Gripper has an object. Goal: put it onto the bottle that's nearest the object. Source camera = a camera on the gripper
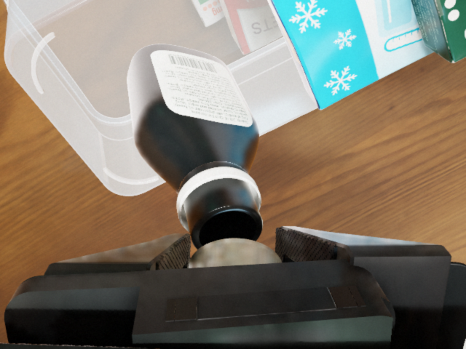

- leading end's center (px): (235, 268)
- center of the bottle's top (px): (227, 232)
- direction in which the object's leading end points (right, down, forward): [0.02, -0.67, 0.74]
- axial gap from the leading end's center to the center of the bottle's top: 11.9 mm
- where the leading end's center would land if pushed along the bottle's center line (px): (227, 242)

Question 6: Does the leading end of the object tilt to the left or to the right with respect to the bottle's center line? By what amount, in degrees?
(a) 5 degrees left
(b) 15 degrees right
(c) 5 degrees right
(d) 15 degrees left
b

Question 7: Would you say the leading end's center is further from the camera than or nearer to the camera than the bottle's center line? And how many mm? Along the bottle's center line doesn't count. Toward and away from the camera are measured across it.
further, 4.6 mm

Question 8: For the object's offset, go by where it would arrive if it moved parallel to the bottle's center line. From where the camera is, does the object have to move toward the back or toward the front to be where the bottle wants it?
front
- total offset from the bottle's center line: 4.7 mm
